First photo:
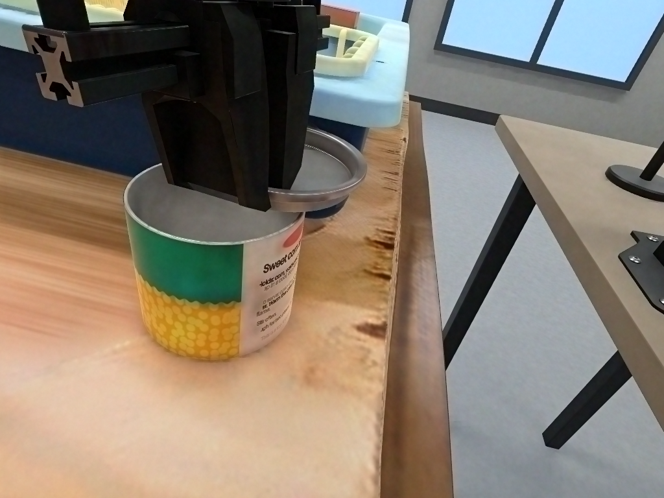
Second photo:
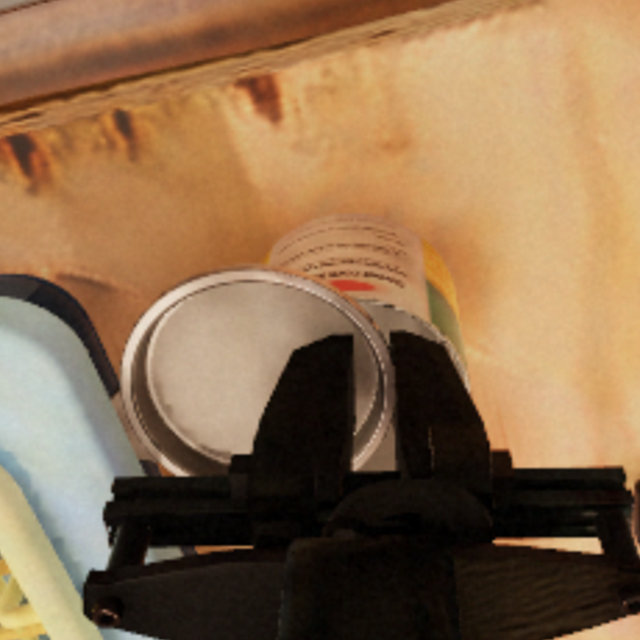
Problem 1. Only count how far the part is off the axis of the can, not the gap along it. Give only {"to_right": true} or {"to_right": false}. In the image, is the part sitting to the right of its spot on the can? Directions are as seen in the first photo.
{"to_right": true}
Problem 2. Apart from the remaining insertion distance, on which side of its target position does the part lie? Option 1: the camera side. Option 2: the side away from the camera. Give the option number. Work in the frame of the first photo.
2
